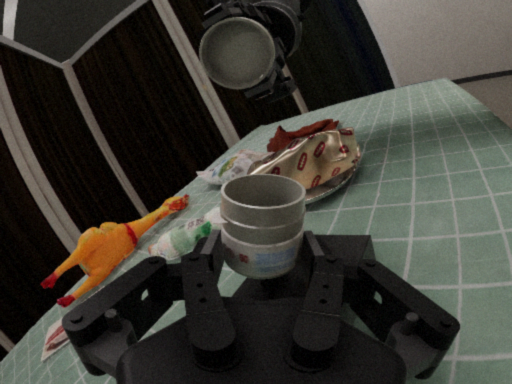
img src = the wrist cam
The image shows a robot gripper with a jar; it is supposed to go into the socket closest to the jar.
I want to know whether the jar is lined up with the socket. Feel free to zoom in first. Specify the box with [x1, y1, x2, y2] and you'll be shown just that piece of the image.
[190, 144, 430, 384]
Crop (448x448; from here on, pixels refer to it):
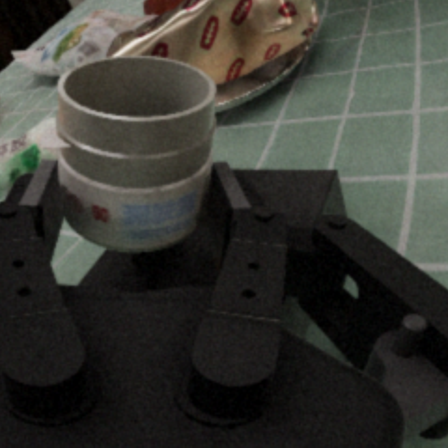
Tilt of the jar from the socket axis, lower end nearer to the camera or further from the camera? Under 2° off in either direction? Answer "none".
further
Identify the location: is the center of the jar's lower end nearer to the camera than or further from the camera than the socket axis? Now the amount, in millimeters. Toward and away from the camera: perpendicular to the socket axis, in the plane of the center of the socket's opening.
further, 5 mm
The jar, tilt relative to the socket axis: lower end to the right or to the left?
left
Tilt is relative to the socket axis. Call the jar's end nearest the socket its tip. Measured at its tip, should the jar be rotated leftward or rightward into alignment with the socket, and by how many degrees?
Rightward, 24°
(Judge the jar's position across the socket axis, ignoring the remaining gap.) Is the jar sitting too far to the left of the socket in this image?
Yes
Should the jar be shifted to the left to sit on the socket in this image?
No
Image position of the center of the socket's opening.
(197, 239)
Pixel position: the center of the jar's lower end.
(133, 207)
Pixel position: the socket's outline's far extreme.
(175, 203)
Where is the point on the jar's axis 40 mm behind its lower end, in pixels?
(136, 101)
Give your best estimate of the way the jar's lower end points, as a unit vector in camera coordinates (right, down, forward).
[-0.01, 0.91, 0.41]
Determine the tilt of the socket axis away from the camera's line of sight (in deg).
49°
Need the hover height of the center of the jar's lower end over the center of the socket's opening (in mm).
22 mm
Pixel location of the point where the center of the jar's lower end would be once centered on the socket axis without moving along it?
(175, 195)
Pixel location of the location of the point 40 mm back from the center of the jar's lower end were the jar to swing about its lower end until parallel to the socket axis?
(78, 111)
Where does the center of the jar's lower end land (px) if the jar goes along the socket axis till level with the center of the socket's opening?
(158, 250)
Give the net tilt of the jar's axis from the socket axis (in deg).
26°
